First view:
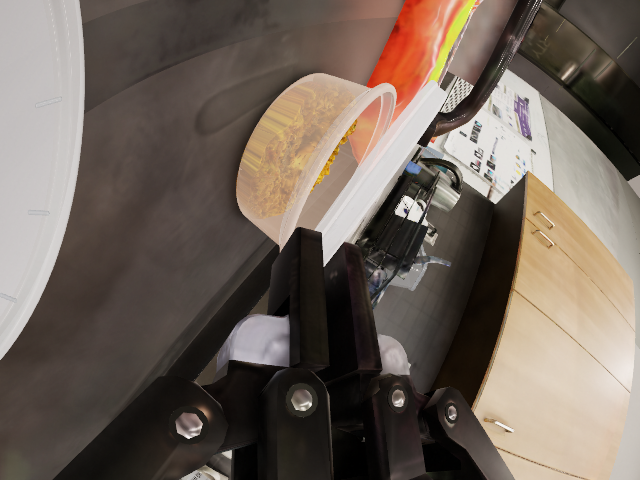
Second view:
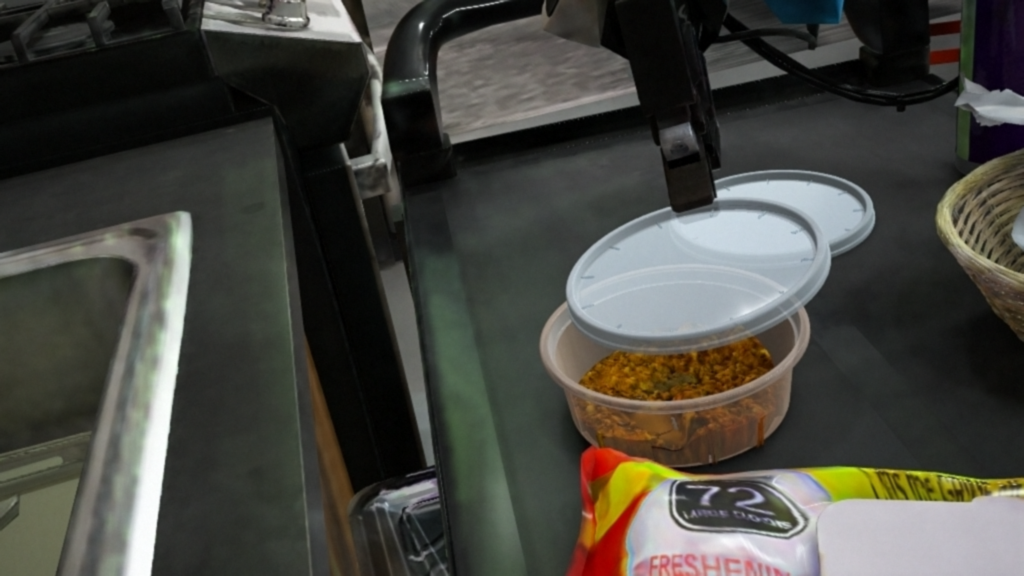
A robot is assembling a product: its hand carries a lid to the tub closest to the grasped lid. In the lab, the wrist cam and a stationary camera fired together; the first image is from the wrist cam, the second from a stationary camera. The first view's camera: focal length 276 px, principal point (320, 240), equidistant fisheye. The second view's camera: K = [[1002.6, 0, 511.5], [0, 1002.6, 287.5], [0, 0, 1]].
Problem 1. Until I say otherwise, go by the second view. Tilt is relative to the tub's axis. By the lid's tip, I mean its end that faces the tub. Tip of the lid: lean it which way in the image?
Left
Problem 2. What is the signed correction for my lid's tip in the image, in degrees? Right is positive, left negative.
-7°
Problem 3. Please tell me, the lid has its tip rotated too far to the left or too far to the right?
Too far to the right.
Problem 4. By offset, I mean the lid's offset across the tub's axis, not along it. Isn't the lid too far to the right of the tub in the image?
Yes
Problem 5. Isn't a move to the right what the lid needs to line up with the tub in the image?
No
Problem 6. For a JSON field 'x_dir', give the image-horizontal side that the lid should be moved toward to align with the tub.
left
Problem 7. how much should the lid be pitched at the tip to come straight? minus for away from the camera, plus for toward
+2°
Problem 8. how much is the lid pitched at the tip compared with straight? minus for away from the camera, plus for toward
-2°
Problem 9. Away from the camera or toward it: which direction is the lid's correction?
Toward the camera.
